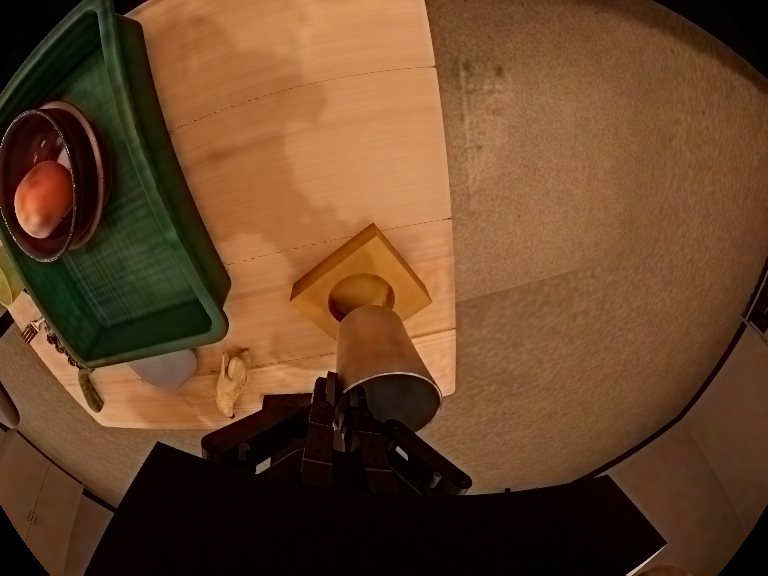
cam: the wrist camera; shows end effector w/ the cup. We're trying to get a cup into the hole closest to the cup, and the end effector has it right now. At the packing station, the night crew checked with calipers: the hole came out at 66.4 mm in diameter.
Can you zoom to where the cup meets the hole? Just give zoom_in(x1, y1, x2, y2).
zoom_in(240, 200, 490, 450)
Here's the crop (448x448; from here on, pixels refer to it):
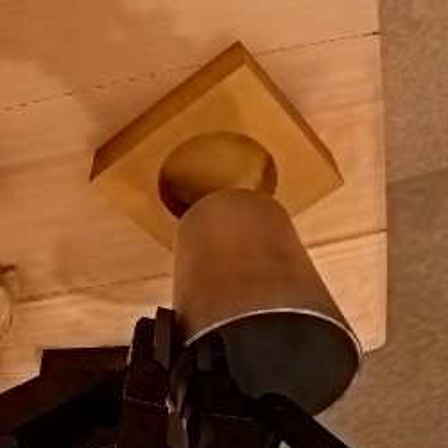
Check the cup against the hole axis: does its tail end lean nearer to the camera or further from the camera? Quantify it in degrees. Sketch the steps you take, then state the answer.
If it were straight, the cup would be seen about 42° from end-on
It's seen about 36° from end-on
Its tail end leans 42 - 36 = 6° nearer to the camera, so its leading end points further from the camera
=> 6° nearer
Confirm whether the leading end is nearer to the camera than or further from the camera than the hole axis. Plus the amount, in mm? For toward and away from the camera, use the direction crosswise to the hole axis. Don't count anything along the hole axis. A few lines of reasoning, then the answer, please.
Leading end at (233, 237), hole at (218, 183)
Gap along the axis ≈ 36.9 mm
Pushed straight in, it lands at (227, 193)
Its miss has a component of 11.7 px further from the camera
Scale that way ≈ 1.45 px/mm
Offset = 11.7 / 1.45 = 8.1 mm
=> 8.1 mm further
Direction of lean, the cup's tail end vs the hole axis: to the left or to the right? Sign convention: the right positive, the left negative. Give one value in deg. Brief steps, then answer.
Leading end at (233, 237)
50 mm back along its center line: (247, 303)
If it were straight, that would be at (244, 312)
The difference has a component of 4.0 px to the right
At about 2.31 px/mm, that's 4.0 / 2.31 = 1.7 mm
Its tail end leans asin(1.7 / 50) = 2° that way, so its leading end points to the left
=> 2
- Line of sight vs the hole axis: 36°
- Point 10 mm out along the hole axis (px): (219, 194)
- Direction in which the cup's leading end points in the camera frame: [-0.16, -0.45, 0.88]
